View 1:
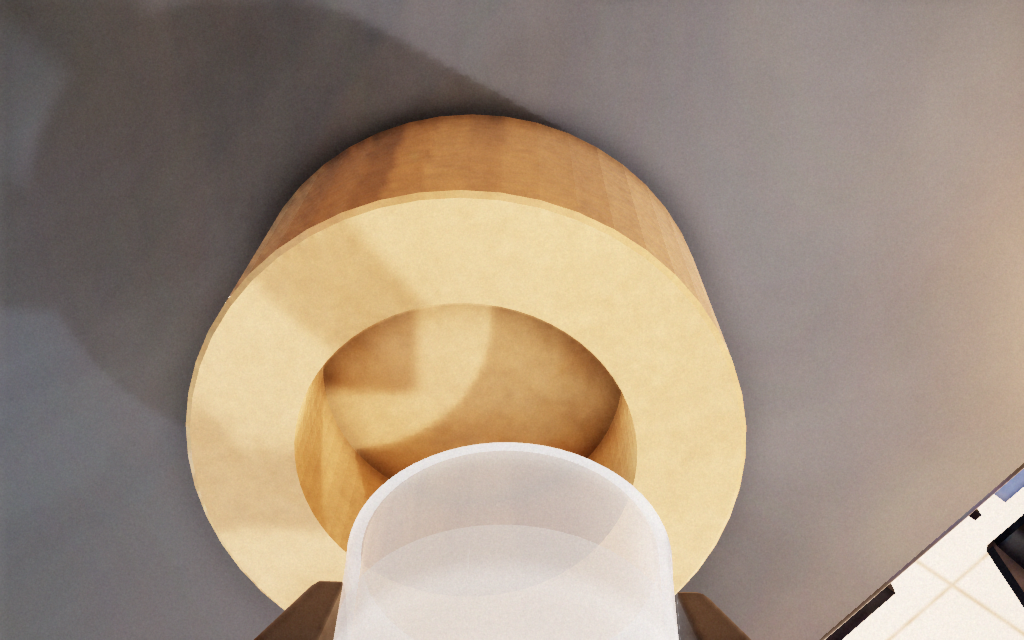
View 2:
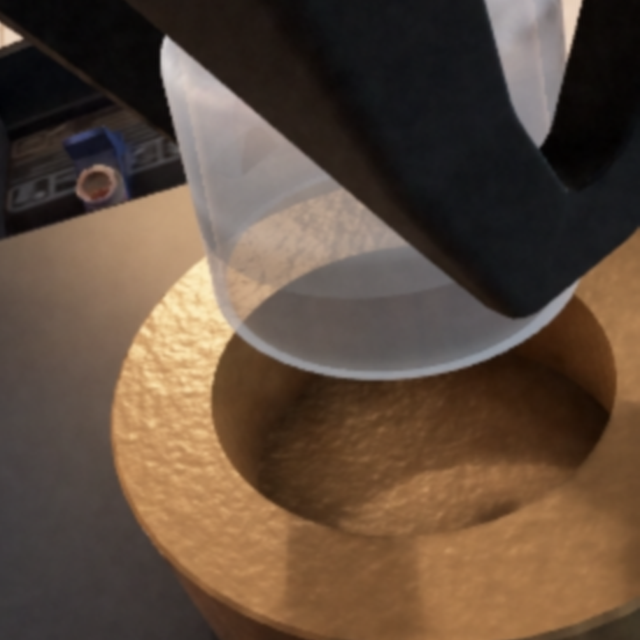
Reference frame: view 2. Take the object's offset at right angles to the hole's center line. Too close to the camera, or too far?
Too far.
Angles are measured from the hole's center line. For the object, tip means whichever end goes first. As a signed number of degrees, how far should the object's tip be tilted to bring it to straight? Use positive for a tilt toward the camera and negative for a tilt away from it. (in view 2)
-4°
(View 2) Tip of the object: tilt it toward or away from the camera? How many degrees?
Away, 4°
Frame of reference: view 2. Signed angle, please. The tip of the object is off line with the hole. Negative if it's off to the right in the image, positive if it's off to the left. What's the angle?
7°
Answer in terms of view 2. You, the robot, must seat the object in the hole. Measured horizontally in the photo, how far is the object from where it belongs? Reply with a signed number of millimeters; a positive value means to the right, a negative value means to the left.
+3.1 mm
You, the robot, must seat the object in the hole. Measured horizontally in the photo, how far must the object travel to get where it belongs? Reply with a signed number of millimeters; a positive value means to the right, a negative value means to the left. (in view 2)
-3.1 mm
